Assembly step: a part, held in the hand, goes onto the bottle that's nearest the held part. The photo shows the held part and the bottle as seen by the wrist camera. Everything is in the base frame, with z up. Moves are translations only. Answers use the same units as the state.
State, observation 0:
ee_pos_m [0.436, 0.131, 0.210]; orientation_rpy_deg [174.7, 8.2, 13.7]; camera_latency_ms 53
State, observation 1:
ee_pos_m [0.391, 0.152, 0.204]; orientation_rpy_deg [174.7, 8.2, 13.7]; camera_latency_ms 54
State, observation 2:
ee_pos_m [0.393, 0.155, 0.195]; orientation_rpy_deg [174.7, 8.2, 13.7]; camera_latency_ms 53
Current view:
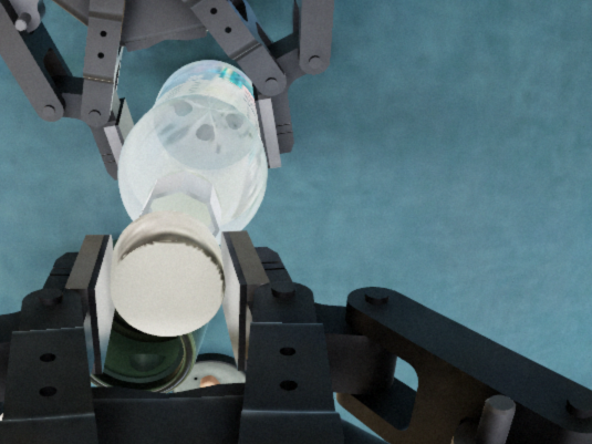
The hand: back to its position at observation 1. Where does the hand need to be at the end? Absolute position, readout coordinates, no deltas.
[0.391, 0.152, 0.204]

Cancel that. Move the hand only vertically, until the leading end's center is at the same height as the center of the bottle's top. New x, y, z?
[0.393, 0.155, 0.179]
